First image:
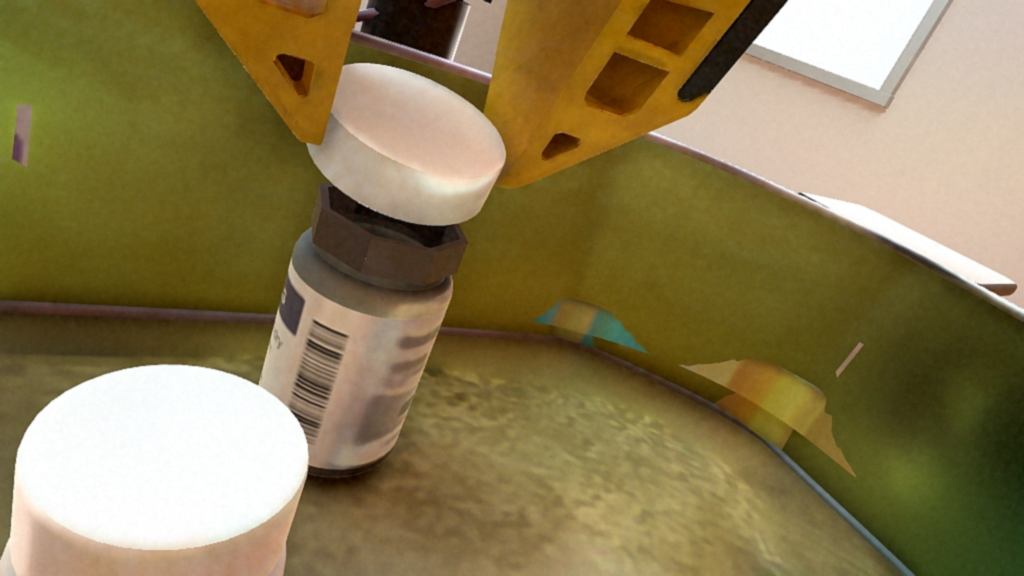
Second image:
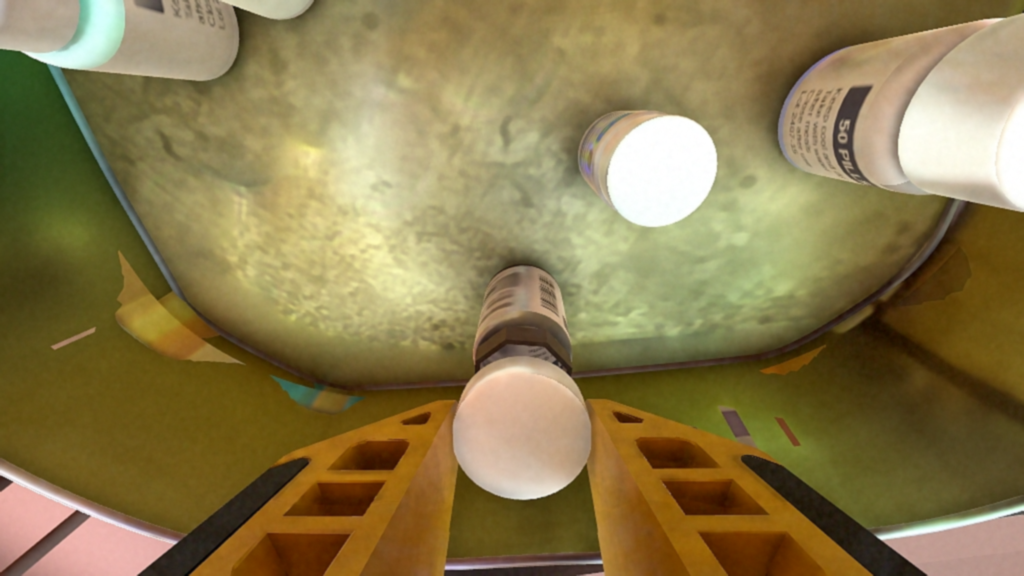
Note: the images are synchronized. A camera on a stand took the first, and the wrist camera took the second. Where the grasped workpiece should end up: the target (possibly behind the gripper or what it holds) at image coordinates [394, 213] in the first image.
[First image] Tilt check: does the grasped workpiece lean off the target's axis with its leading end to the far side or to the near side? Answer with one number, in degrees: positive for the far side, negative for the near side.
14
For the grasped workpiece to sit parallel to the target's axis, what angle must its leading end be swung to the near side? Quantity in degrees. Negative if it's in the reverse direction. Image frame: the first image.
14
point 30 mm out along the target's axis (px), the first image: [449, 45]
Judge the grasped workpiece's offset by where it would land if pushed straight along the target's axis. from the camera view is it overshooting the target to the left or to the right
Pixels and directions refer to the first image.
to the left
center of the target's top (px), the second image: [522, 380]
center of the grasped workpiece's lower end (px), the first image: [399, 166]
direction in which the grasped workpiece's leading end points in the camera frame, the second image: [0.02, -0.19, 0.98]
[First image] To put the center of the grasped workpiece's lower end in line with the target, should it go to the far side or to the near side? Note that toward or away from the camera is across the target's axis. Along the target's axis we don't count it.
near side
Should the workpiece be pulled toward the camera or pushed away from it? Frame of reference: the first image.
pulled
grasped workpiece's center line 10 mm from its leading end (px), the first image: [418, 119]
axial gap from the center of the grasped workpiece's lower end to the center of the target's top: 6.9 mm
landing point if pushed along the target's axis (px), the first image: [388, 200]
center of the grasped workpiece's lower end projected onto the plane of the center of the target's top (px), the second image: [521, 397]
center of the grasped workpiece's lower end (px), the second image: [521, 415]
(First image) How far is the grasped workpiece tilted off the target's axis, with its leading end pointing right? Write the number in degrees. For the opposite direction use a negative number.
-4
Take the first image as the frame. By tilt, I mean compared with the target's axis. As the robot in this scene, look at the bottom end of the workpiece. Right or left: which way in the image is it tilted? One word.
left
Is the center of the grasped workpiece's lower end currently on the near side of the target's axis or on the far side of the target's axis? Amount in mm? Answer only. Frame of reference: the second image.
far side, 5.7 mm
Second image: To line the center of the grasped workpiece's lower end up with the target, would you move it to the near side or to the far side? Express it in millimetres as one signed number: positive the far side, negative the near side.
-5.7
